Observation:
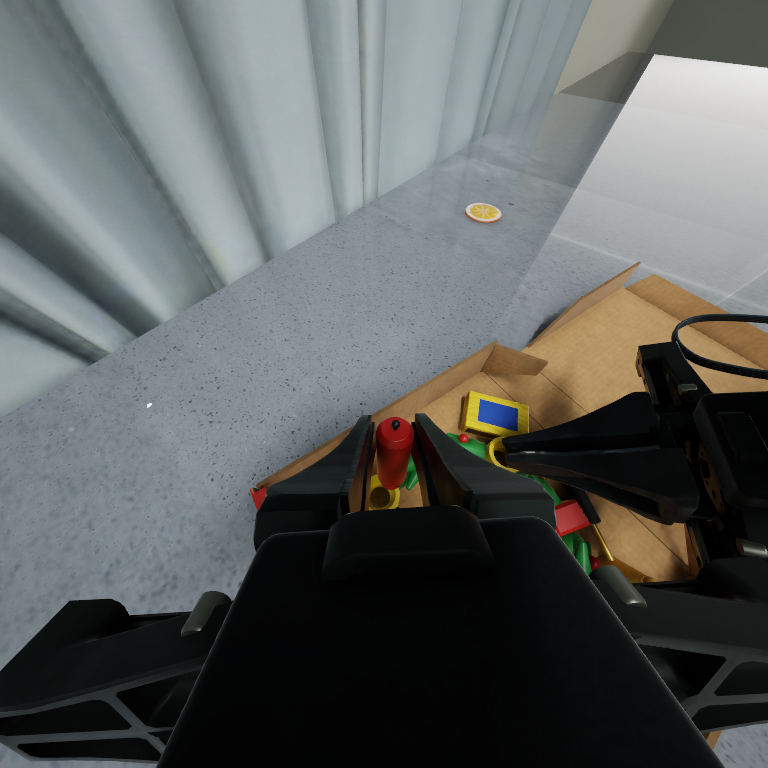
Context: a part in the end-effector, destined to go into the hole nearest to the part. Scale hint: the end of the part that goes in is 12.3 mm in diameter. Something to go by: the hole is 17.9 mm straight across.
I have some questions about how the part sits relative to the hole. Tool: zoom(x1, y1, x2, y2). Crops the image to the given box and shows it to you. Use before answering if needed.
zoom(330, 410, 450, 530)
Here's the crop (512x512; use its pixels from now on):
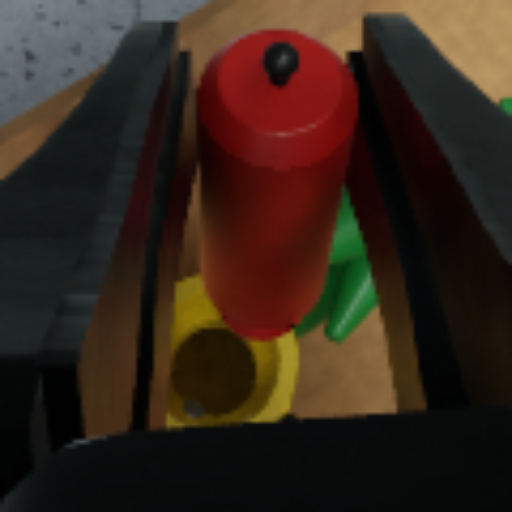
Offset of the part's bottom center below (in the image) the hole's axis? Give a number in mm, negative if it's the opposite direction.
-5.7
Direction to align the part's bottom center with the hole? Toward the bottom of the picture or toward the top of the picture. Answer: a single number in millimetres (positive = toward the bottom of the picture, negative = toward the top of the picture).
5.7
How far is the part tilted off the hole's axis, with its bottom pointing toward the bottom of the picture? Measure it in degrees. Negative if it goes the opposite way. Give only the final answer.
12
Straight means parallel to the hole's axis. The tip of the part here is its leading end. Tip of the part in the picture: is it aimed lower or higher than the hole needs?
lower
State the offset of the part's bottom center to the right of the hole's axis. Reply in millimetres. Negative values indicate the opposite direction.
6.0
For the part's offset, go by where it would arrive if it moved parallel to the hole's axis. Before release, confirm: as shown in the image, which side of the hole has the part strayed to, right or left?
Right
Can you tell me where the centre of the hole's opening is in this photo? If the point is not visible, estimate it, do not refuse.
(214, 359)
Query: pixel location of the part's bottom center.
(260, 298)
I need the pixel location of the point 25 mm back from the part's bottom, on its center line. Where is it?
(267, 212)
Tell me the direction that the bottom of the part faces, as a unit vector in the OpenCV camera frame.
[-0.01, 0.68, 0.73]
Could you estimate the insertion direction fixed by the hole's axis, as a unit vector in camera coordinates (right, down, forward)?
[-0.02, 0.52, 0.86]
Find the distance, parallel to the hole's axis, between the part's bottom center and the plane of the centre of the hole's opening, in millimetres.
Can't tell exactly when looking along the axis: about 2 to 19 mm. A look from the side would settle it.
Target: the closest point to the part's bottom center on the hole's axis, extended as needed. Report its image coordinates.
(215, 344)
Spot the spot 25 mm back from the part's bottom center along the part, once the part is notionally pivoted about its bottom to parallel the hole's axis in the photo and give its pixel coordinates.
(270, 257)
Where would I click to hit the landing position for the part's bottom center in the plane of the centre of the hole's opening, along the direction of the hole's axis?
(255, 316)
